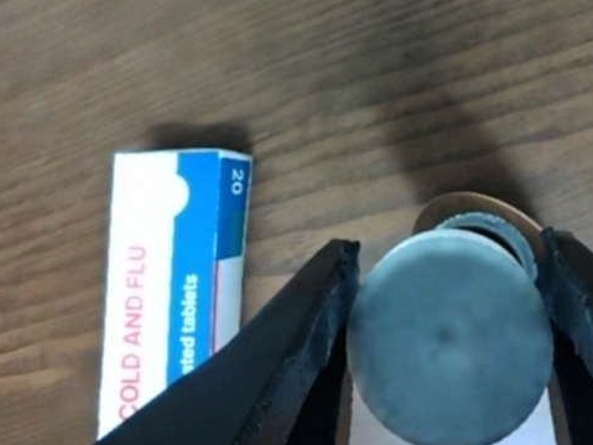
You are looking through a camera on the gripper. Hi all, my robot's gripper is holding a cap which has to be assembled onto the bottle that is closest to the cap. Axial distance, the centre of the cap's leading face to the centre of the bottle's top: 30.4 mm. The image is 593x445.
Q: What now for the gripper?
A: Swing the cap's back end 7° left, pivoting on its leading end. Move the cap 2.2 mm up in the image. Then push it straight on.
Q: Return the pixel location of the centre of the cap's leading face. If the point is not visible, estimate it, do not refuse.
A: (449, 320)
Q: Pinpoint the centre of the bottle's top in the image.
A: (469, 282)
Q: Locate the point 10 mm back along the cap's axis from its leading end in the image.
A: (448, 335)
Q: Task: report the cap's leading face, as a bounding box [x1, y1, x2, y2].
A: [360, 229, 540, 416]
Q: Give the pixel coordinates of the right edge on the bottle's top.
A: (527, 284)
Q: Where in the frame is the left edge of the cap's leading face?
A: (360, 319)
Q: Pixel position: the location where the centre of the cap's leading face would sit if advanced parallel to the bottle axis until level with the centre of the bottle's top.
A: (468, 292)
